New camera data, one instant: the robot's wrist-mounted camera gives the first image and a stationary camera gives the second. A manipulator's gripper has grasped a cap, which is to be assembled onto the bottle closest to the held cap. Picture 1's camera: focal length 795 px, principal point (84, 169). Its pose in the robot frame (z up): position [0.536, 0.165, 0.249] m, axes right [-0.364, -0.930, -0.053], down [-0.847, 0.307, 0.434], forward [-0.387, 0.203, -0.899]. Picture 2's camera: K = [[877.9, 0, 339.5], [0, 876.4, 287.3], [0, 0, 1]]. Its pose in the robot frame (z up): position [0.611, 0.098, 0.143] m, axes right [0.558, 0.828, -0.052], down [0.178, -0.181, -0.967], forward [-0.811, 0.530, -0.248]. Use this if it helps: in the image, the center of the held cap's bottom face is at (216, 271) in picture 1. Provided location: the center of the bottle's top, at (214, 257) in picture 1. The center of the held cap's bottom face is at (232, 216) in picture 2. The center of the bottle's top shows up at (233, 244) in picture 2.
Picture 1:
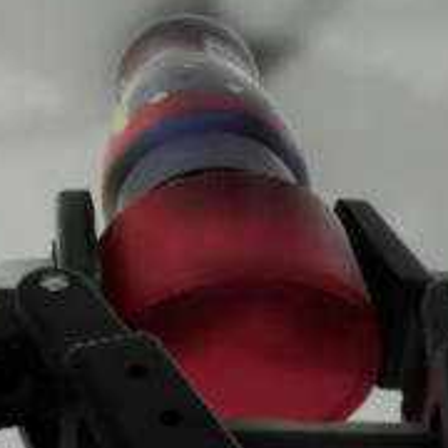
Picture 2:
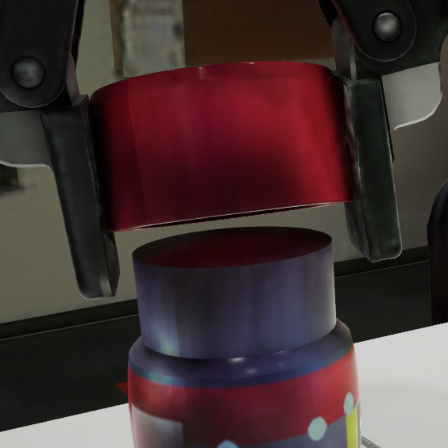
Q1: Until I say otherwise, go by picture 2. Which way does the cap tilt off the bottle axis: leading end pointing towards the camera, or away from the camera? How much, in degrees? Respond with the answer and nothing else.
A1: Towards, 10 deg

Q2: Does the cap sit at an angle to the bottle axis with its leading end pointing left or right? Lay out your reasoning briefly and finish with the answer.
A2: Leading end at (232, 216)
20 mm back along its center line: (218, 120)
If it were straight, that would be at (223, 119)
The difference has a component of 5.2 px left
At about 4.91 px/mm, that's 5.2 / 4.91 = 1.1 mm
Its tail end leans asin(1.1 / 20) = 3° that way, so its leading end points right
Final answer: Right

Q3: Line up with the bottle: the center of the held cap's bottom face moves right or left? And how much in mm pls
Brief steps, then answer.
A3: Leading end at (232, 216), bottle at (233, 244)
Gap along the axis ≈ 6.1 mm
Pushed straight on, it lands at (234, 245)
Its miss has a component of 0.8 px right
Scale that way ≈ 4.78 px/mm
Offset = 0.8 / 4.78 = 0.2 mm
Final answer: Left, 0.2 mm
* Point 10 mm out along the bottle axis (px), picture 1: (219, 284)
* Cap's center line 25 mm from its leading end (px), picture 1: (233, 370)
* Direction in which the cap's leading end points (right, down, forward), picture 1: [0.01, -0.59, 0.80]
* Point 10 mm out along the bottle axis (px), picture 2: (229, 197)
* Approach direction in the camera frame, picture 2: [0.05, 0.97, 0.25]
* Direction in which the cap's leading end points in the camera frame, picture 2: [0.13, 0.99, 0.08]
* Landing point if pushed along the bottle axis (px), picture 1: (213, 255)
